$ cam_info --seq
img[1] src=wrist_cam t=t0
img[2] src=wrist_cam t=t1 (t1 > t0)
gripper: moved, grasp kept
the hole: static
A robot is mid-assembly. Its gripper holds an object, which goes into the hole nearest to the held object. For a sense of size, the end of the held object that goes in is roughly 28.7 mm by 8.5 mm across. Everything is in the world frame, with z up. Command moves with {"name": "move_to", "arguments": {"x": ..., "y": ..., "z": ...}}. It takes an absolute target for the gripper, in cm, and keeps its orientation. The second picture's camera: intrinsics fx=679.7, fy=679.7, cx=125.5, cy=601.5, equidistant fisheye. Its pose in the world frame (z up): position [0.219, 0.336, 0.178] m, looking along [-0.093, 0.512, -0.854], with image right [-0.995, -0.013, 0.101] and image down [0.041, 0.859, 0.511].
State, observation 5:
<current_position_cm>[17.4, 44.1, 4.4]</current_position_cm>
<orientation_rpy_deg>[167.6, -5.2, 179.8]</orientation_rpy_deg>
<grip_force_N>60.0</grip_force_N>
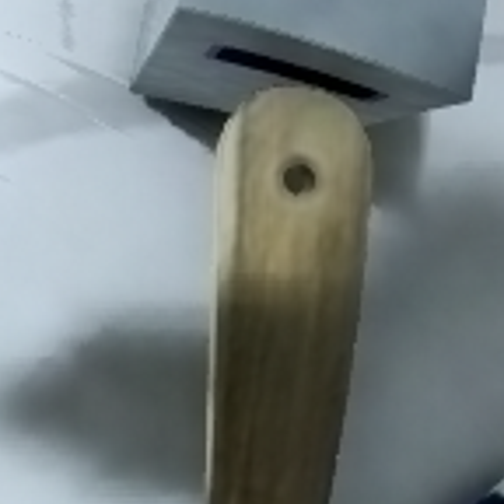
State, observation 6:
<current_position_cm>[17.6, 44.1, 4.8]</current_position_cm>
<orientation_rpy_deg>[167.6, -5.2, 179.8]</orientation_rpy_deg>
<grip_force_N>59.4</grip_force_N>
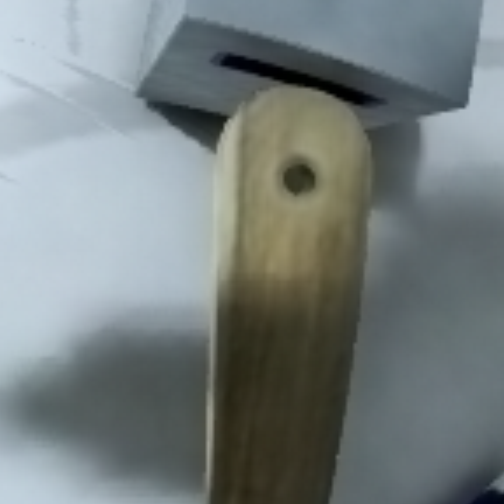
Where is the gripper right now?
[17.6, 44.1, 4.8]
